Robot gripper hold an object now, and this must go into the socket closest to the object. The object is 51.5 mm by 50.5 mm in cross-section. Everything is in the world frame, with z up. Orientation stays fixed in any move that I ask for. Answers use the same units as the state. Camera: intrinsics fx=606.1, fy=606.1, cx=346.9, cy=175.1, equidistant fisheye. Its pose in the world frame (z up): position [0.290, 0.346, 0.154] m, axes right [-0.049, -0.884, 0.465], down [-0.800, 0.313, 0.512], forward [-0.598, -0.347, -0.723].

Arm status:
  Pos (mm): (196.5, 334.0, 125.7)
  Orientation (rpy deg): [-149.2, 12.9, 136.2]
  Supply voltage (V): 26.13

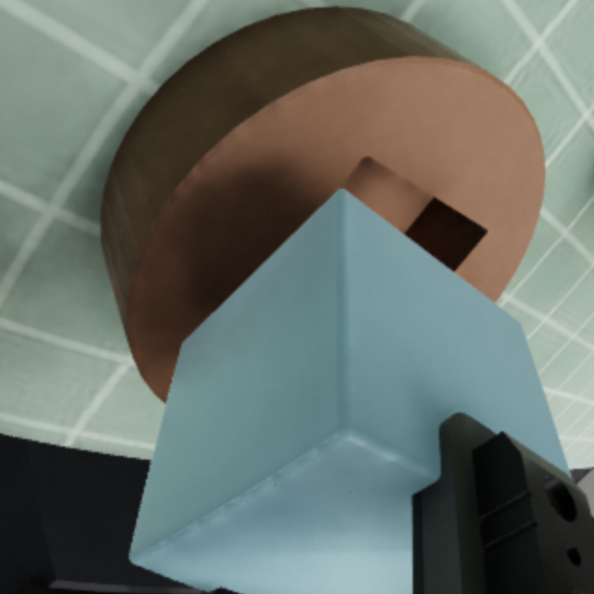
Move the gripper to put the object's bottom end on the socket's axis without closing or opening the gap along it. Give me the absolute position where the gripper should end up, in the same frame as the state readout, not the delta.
(183.3, 318.3, 125.7)
